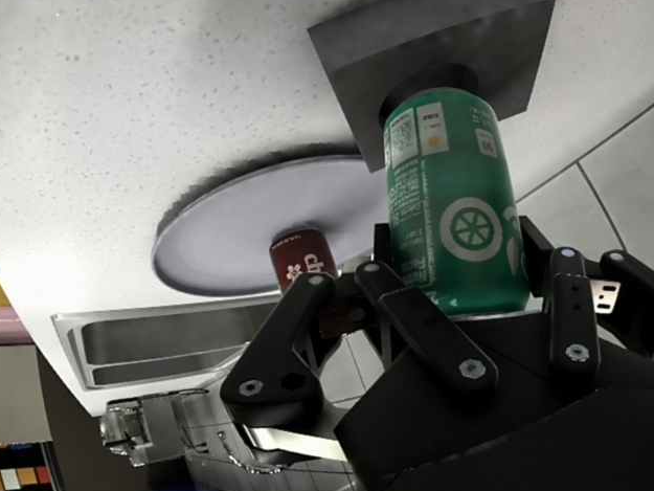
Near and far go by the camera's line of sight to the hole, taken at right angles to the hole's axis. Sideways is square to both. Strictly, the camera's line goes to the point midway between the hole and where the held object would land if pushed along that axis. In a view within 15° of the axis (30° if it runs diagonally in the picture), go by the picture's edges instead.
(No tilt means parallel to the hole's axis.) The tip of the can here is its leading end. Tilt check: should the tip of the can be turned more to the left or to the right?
left
